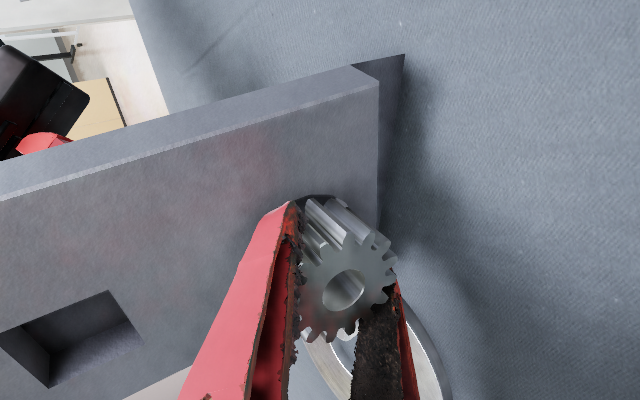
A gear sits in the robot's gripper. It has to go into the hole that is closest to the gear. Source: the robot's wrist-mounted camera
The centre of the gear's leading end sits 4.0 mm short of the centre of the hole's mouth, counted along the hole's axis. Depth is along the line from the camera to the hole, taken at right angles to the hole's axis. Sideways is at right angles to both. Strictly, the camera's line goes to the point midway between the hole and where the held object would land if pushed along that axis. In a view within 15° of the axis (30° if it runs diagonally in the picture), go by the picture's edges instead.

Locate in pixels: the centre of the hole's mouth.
(303, 243)
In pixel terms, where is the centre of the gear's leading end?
(309, 249)
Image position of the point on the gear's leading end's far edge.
(332, 282)
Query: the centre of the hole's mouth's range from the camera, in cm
14.4 cm
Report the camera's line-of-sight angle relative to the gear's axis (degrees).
42 degrees
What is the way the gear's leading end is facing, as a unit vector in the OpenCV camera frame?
[-0.46, -0.40, 0.79]
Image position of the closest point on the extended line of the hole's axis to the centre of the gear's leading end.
(308, 249)
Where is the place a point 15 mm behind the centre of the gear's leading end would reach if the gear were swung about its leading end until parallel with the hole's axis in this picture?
(328, 277)
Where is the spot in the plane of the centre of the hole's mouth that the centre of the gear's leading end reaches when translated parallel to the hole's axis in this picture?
(304, 243)
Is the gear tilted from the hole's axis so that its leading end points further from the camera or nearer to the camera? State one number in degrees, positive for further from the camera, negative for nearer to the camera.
+8
